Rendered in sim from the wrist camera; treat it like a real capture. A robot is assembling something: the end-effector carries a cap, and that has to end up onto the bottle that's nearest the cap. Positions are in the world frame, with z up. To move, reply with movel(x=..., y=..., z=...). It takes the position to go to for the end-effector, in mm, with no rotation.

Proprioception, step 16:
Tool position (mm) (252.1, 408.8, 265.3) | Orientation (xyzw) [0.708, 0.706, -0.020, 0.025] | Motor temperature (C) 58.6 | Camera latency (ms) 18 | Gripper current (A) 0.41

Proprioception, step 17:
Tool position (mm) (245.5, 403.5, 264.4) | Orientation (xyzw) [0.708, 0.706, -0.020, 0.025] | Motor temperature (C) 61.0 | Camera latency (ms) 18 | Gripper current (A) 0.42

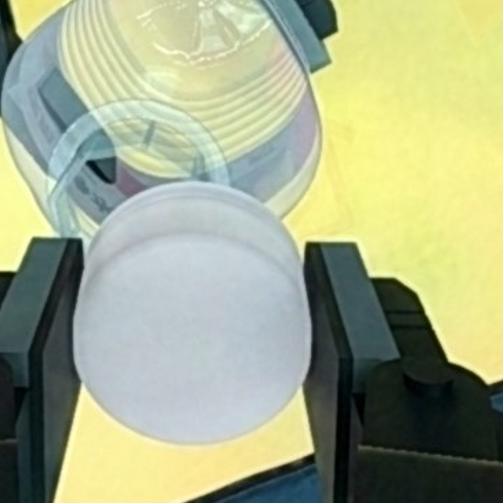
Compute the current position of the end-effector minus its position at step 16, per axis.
(-6.6, -5.3, -0.9)
